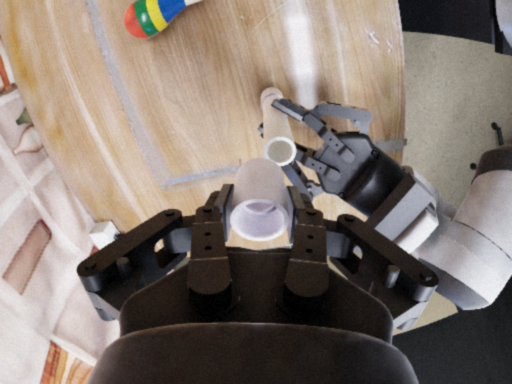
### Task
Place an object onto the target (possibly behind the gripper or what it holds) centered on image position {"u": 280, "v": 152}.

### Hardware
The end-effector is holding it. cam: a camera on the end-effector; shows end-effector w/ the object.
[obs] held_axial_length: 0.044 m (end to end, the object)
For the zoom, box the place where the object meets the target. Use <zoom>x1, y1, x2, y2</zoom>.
<zoom>190, 130, 310, 250</zoom>
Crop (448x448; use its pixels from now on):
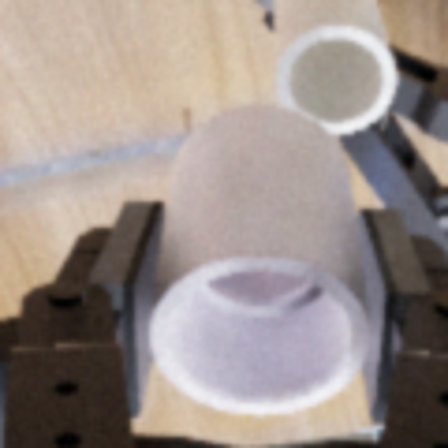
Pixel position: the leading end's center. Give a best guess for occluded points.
[261, 181]
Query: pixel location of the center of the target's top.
[336, 82]
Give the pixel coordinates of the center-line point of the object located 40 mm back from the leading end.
[259, 325]
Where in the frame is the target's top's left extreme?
[274, 85]
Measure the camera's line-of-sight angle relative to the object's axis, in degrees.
34 deg
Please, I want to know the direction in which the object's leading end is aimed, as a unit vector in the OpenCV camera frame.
[0.02, -0.60, 0.80]
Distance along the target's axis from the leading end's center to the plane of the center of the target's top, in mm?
33 mm
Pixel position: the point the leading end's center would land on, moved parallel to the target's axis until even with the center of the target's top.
[263, 100]
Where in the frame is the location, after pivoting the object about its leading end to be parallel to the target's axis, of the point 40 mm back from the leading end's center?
[257, 323]
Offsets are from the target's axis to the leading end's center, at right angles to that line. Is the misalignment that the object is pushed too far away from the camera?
Yes
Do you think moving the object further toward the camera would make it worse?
No
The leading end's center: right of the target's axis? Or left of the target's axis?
left
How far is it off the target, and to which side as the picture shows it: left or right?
16 mm to the left
